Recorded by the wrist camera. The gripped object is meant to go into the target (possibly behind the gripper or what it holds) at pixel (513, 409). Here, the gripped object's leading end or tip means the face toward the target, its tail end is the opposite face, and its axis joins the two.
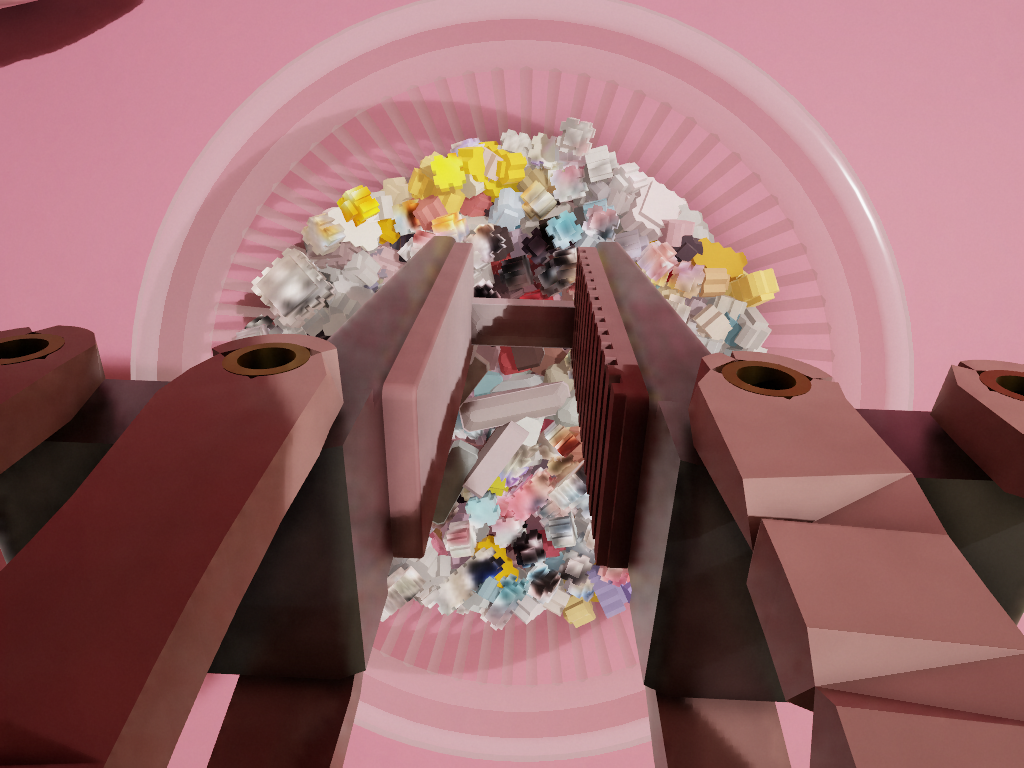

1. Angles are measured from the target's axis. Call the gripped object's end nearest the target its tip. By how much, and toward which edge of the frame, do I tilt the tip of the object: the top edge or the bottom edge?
10° toward the bottom edge

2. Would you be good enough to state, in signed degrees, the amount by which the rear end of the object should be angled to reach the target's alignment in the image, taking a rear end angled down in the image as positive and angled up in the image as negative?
-10°

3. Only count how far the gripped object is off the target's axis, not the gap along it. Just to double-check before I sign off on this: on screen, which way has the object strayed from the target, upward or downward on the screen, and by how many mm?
Upward, 18.9 mm

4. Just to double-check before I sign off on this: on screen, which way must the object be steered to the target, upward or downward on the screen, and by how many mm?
Downward, 18.9 mm

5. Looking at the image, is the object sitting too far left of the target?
No
